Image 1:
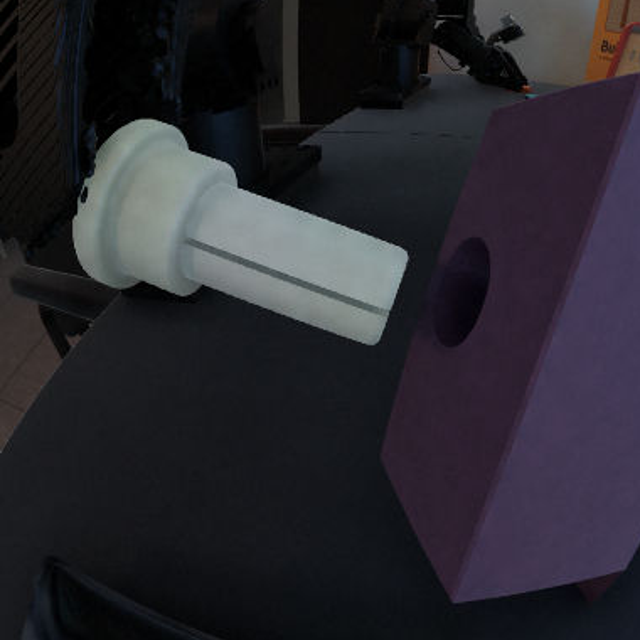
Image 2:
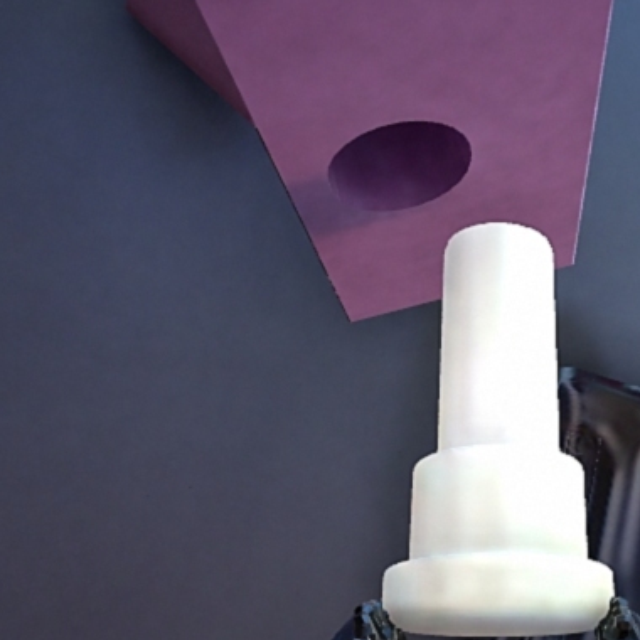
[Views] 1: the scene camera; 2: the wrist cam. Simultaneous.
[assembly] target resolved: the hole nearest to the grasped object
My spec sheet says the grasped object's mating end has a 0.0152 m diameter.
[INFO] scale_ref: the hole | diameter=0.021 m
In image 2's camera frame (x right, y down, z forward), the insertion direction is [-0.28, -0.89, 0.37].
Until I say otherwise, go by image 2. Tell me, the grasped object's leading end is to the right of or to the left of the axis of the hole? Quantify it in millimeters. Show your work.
Leading end at [498, 248], hole at [400, 169]
Gap along the axis ≈ 14.9 mm
Pushed straight in, it lands at [471, 163]
Its miss has a component of 69.4 px to the right
Scale that way ≈ 6.84 px/mm
Offset = 69.4 / 6.84 = 10.1 mm
So: right, 10.1 mm
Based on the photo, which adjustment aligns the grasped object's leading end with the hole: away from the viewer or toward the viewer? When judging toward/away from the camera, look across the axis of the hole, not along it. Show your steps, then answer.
Image 2: leading end at [498, 248], hole at [400, 169]
Image 1: leading end at [392, 299], hole at [459, 291]
Let g be the gap along the axis, d the offset away from image 2's camera, and s the offset to the right in image 2
s ≈ 10.1 mm
In image 2 it looks 13.9 mm out along the axis: 0.82 g + 0.57 d - 0.03 s = 13.9
In image 1 it looks 3.8 mm across the axis (down is positive): 1.0 d + 0.04 s = 3.8
Solving: g = 15.0 mm, d = 3.4 mm
So: toward
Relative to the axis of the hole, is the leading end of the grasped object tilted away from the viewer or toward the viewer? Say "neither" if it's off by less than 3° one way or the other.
away
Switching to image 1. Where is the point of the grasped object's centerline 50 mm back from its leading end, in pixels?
[123, 199]
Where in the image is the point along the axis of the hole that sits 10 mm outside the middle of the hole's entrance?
[409, 277]
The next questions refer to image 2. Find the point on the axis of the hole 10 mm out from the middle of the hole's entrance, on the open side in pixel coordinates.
[417, 227]
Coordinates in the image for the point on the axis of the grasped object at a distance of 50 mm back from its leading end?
[498, 622]
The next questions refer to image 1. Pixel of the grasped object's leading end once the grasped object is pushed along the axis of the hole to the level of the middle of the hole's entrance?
[477, 320]
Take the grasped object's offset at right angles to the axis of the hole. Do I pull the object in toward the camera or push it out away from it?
Push it out away from the camera, 9.9 mm.
